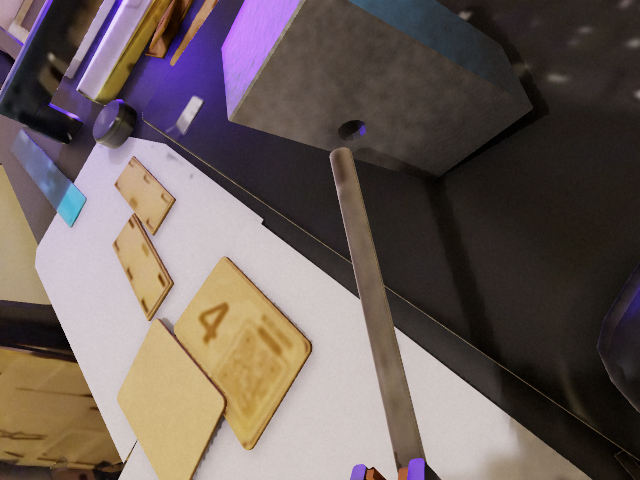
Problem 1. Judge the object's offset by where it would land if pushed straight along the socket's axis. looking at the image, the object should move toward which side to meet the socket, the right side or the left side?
the right side

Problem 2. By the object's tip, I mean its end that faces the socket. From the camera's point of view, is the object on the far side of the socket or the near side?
The far side
